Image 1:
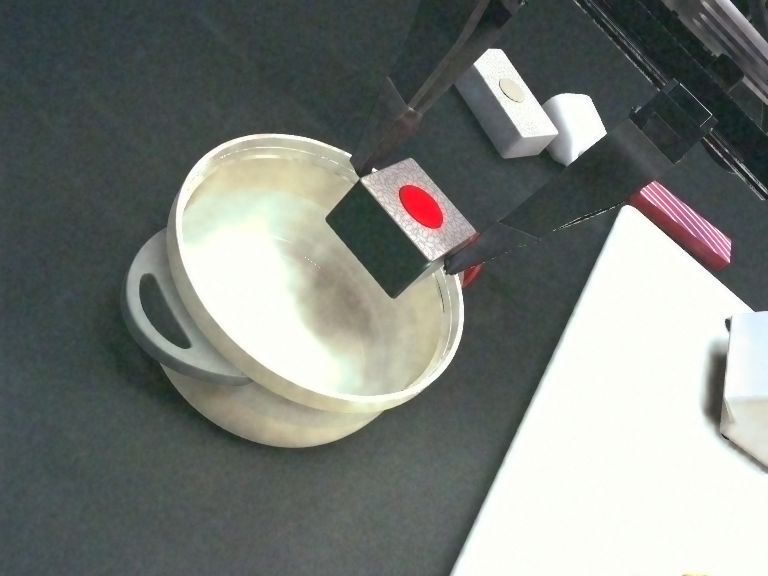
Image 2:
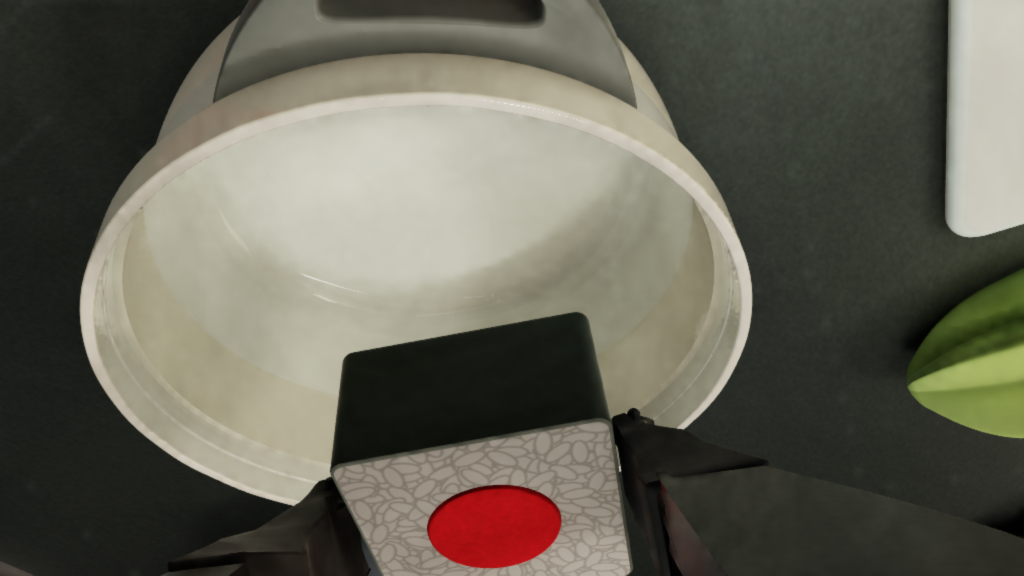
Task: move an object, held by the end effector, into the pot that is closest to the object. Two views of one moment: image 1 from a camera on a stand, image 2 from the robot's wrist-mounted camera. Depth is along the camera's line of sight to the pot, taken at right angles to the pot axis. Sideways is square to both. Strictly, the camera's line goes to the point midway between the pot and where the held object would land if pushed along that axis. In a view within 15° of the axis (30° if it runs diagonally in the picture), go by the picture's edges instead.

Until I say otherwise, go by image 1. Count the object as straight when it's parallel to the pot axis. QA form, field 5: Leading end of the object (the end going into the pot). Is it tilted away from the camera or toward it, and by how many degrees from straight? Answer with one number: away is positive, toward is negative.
-8°
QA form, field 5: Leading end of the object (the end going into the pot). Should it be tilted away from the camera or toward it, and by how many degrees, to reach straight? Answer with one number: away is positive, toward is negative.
8°
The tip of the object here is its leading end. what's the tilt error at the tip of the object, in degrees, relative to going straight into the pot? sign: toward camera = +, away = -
+8°
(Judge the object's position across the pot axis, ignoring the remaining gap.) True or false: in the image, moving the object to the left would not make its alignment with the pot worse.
True
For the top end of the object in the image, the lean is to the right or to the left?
right
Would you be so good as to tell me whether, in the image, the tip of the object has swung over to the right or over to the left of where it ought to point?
It has swung 3° over to the left.
